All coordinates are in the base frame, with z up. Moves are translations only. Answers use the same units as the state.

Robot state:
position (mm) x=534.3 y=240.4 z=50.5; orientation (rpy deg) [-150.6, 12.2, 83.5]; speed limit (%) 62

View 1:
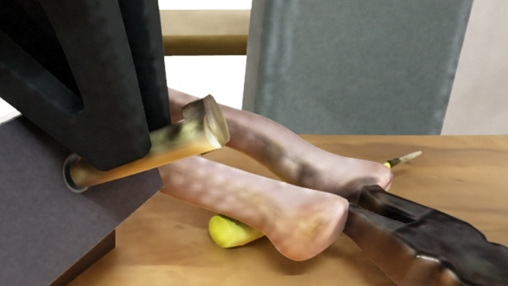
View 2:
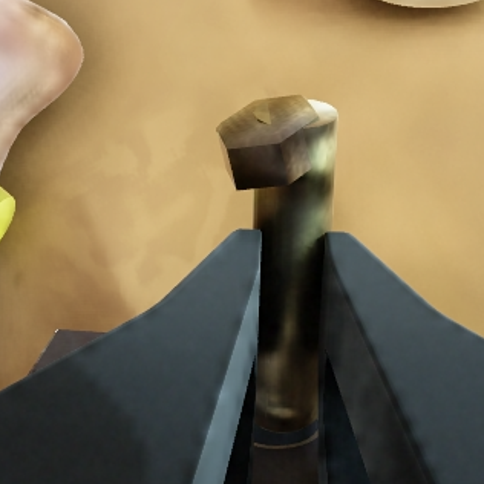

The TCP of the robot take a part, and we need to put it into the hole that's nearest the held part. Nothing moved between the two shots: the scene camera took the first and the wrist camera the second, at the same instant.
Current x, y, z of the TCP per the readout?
x=534.3 y=240.4 z=50.5
